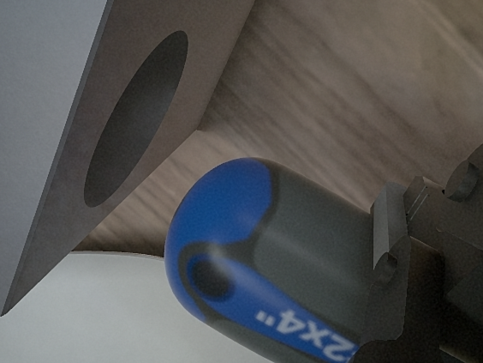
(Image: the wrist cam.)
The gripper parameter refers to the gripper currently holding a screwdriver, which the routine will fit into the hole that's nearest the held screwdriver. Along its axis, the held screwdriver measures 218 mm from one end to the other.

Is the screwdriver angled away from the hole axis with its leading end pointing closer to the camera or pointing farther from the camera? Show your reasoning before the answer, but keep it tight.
If it were straight, the screwdriver would be seen about 84° from end-on
It's seen about 79° from end-on
Its rear end leans 84 - 79 = 5° closer to the camera, so its leading end points farther from the camera
Answer: Farther
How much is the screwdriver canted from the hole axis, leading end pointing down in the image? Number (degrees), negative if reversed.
-1
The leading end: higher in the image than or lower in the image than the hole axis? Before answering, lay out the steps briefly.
Leading end at (180, 206), hole at (140, 120)
Gap along the axis ≈ 17.0 mm
Pushed straight in, it lands at (112, 169)
Its miss has a component of 56.3 px down in the image
Scale that way ≈ 4.59 px/mm
Offset = 56.3 / 4.59 = 12.3 mm
Answer: Lower
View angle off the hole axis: 76°
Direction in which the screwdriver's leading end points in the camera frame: [-0.87, -0.48, 0.08]
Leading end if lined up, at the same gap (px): (207, 156)
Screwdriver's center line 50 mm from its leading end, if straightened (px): (382, 313)
